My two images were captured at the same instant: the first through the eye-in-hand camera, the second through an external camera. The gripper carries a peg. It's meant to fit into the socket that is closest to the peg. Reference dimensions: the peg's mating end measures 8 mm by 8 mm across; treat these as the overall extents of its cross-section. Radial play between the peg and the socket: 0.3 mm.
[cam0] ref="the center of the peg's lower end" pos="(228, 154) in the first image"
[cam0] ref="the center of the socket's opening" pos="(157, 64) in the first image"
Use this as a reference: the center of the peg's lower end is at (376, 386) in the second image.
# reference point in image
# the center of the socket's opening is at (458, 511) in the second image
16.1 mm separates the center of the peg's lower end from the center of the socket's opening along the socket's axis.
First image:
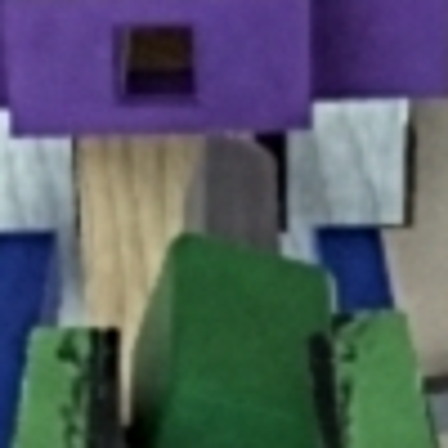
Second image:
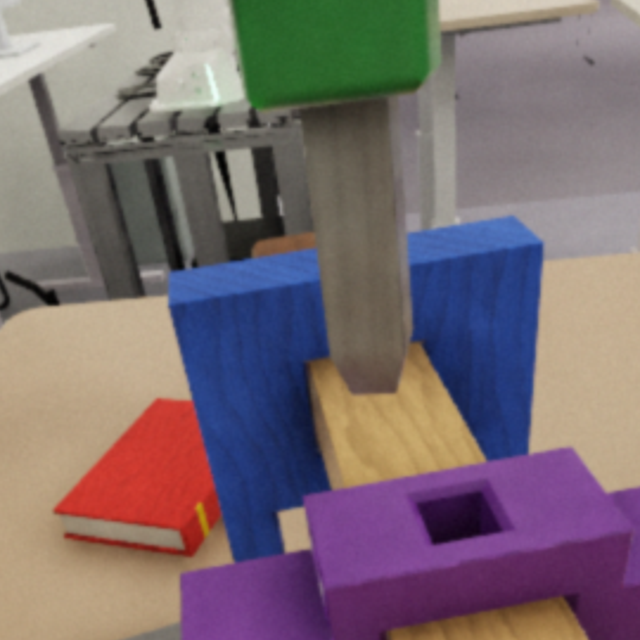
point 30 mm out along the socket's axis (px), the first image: (149, 171)
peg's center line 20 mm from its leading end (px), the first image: (230, 259)
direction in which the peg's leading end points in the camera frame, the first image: [-0.02, -0.50, 0.87]
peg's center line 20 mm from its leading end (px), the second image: (358, 192)
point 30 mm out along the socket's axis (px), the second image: (458, 264)
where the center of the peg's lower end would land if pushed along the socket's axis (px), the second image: (385, 501)
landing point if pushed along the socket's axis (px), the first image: (227, 99)
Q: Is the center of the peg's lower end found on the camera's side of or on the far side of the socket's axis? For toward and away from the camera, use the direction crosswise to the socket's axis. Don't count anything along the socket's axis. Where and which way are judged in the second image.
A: far side
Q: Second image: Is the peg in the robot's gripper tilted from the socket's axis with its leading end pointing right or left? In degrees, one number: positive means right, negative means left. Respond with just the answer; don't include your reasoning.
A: 1
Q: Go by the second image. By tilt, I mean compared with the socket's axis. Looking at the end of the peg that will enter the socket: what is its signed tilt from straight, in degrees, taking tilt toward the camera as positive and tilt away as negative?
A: 7°
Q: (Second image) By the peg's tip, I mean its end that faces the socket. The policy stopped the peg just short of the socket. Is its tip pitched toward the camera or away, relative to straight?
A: Its tip is pitched toward the camera.
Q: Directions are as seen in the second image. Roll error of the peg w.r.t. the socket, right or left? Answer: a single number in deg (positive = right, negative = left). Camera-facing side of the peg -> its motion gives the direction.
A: -19
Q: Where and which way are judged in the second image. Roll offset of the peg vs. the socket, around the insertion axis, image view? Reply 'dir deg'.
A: cw 19
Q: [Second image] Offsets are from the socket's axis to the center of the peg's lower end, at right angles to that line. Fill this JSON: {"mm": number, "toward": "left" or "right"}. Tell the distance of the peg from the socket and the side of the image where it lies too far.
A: {"mm": 8.8, "toward": "left"}
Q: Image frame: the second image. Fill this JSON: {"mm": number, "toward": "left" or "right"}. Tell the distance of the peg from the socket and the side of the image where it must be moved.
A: {"mm": 8.8, "toward": "right"}
